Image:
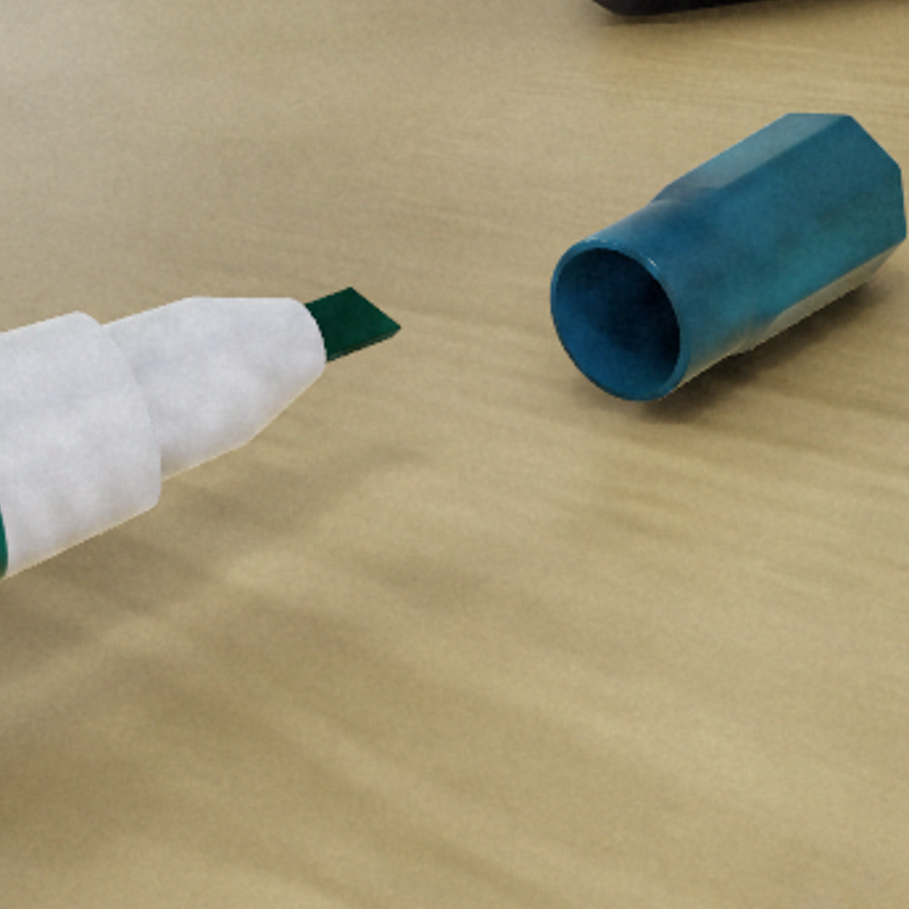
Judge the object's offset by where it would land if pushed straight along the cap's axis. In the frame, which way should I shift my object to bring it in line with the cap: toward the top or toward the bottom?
bottom
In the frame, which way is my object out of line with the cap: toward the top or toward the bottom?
top
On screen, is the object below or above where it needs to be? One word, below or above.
above
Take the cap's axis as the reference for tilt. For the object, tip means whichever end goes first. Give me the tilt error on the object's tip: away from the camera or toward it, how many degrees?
Toward the camera, 12°
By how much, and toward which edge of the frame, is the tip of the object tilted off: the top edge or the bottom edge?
6° toward the bottom edge
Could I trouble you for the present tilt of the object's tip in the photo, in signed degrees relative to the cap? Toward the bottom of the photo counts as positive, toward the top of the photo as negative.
+6°
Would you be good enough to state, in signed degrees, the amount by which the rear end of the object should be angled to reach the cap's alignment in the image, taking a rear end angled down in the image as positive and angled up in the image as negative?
+6°
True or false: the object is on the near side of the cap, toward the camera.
False
